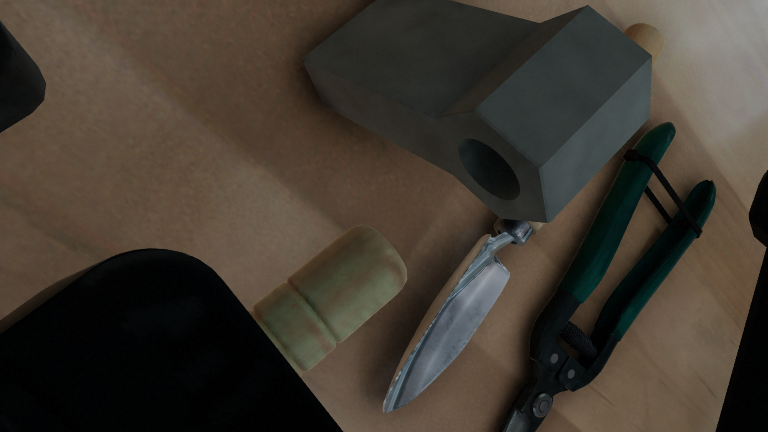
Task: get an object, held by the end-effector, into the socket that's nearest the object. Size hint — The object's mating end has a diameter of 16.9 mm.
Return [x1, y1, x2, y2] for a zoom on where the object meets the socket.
[210, 50, 540, 380]
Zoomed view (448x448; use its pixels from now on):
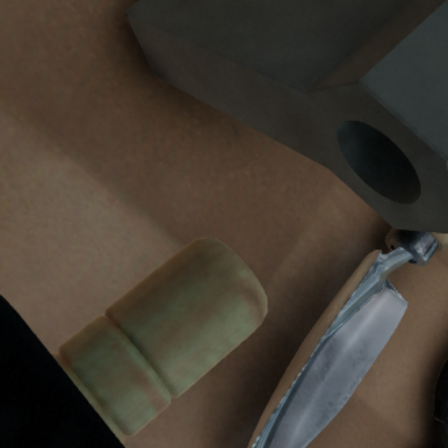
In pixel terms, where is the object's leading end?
[241, 269]
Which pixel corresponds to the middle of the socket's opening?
[377, 163]
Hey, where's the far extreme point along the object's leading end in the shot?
[234, 278]
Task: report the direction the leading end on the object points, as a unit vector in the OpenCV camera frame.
[0.75, -0.61, 0.27]
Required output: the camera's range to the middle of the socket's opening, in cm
13.9 cm
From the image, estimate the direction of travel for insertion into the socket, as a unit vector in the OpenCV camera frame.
[0.70, -0.66, 0.28]
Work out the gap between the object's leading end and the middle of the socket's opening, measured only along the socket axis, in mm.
31 mm
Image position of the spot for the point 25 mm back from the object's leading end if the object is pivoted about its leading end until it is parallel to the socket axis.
[122, 383]
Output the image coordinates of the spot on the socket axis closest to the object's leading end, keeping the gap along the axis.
[250, 286]
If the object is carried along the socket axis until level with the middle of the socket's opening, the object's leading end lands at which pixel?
[372, 144]
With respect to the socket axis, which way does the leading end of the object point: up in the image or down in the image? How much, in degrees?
down, 3.9 deg
